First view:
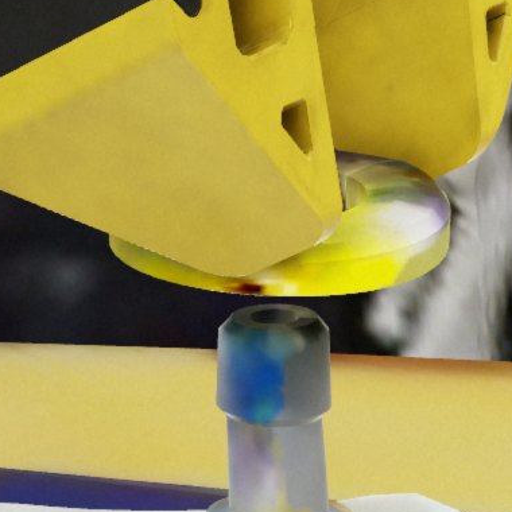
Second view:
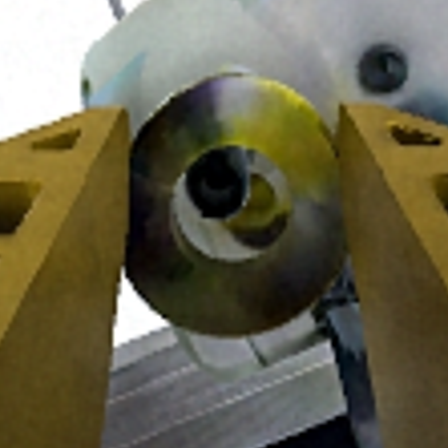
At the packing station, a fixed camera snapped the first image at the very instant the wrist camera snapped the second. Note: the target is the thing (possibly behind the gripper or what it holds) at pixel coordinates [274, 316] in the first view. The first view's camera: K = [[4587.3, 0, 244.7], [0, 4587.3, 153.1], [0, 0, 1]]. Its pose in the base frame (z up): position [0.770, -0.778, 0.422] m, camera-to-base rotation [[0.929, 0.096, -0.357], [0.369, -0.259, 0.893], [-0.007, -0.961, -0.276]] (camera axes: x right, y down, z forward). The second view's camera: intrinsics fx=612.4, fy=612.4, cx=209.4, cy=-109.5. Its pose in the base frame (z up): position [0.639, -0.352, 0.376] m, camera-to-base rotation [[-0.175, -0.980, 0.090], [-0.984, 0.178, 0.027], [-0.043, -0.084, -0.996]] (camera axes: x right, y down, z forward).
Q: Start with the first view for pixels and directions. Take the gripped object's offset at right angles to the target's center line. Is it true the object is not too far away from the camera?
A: Yes

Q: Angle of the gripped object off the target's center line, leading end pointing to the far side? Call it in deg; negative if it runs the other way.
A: +1

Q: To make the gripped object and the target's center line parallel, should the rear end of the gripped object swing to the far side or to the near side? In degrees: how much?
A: 1° to the far side

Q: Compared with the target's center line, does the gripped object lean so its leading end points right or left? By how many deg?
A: 1° left

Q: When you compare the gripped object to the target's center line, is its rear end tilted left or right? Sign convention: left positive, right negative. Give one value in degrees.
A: -1
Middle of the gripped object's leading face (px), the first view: (282, 243)
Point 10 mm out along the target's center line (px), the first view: (273, 227)
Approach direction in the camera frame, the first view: [0.01, 0.96, 0.28]
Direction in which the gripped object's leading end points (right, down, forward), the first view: [-0.02, 0.96, 0.29]
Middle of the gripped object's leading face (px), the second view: (230, 195)
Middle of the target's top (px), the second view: (217, 188)
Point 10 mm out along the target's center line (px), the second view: (214, 214)
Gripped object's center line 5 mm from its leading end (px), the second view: (230, 208)
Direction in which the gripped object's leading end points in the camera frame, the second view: [0.04, 0.11, 0.99]
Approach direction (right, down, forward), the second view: [0.04, 0.08, 1.00]
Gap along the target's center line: 9.3 mm
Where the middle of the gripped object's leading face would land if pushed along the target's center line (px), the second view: (230, 172)
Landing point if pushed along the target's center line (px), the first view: (283, 326)

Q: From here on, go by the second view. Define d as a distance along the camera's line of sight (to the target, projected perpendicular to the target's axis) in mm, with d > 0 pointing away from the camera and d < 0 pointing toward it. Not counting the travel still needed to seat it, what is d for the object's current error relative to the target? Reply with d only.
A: -2.7

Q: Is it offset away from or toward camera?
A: Toward

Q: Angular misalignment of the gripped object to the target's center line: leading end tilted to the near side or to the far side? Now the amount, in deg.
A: 2° to the far side

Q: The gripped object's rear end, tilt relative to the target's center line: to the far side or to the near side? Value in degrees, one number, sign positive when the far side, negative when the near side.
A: -2
